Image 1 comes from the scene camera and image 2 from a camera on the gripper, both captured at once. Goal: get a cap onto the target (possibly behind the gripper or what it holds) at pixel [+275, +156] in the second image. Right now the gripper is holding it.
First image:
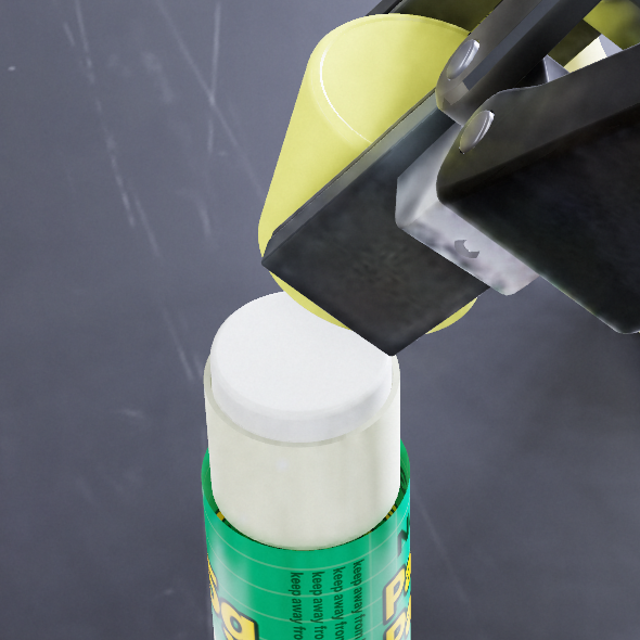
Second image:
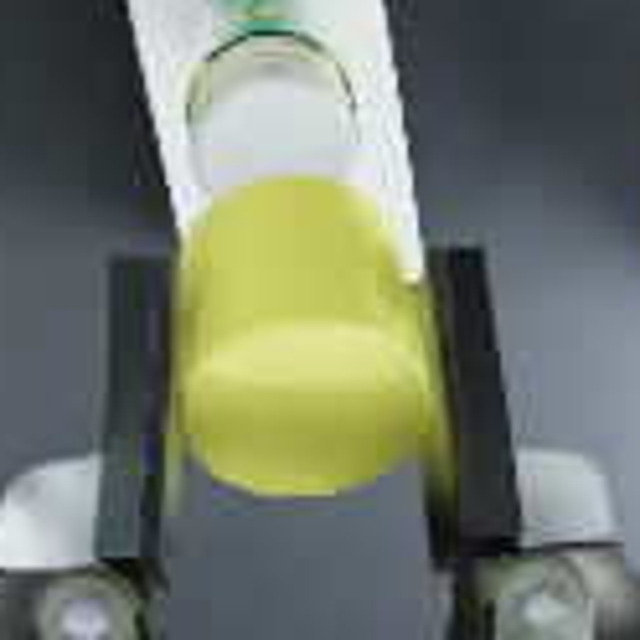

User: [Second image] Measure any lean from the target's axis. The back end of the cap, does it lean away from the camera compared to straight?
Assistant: Yes
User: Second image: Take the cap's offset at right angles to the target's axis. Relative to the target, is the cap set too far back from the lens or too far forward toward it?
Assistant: Too far back from the lens, 9.8 mm.
